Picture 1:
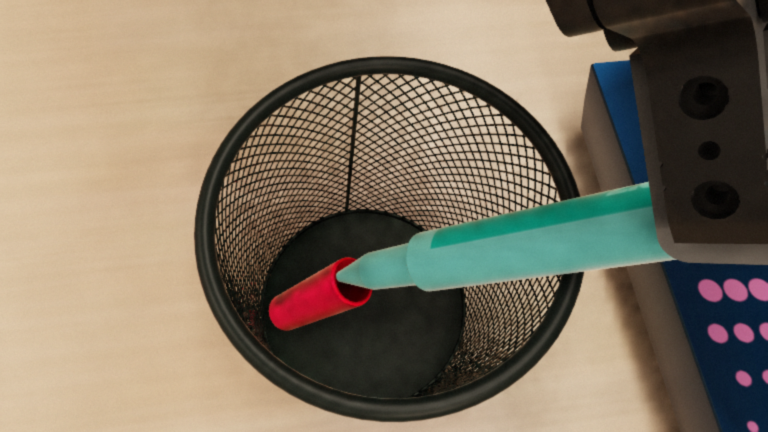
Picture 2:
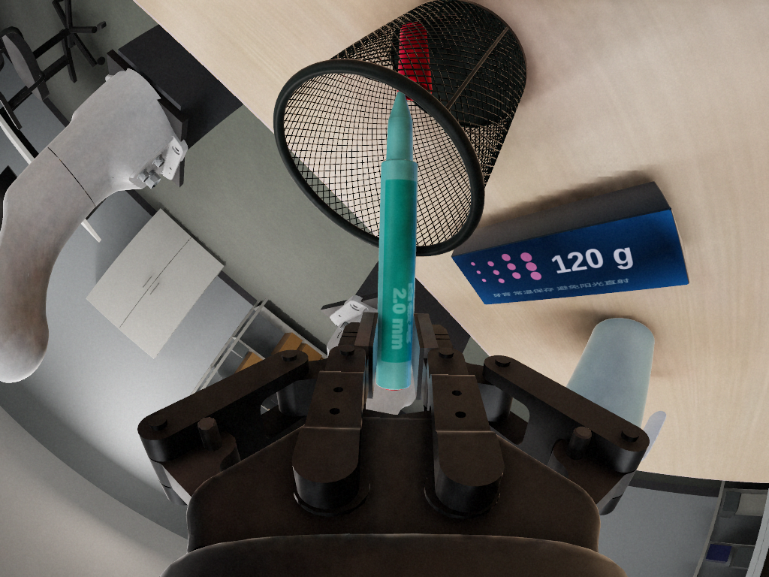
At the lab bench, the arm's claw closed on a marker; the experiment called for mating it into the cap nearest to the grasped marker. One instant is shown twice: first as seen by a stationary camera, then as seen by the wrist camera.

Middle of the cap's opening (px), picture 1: [353, 281]
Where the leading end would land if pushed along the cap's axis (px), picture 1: [332, 279]
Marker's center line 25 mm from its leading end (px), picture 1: [397, 266]
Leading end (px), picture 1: [339, 276]
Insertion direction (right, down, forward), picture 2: [0.02, -1.00, 0.07]
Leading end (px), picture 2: [400, 91]
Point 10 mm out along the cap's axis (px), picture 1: [372, 272]

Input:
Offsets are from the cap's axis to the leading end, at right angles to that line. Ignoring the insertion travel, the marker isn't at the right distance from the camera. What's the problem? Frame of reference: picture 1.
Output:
It's too close to the camera.

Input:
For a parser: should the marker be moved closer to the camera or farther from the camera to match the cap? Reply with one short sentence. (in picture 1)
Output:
It should be moved farther from the camera.

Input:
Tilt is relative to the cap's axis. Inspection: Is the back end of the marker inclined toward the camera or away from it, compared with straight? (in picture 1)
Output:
The back end is inclined 2° away from the camera.

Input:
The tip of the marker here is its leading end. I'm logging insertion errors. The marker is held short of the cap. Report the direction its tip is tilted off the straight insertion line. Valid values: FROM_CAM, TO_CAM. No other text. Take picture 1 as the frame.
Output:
TO_CAM

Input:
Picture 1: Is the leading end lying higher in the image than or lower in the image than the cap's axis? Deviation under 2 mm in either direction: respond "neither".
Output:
Higher

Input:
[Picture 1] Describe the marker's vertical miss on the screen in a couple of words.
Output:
Too far up
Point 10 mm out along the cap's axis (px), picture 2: [415, 108]
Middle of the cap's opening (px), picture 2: [414, 91]

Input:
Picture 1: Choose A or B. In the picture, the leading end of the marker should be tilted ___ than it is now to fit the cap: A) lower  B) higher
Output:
A

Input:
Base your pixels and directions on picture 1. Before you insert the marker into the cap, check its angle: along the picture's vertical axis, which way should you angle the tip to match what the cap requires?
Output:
Down
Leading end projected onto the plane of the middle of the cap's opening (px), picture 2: [400, 86]
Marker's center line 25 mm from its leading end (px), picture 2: [399, 141]
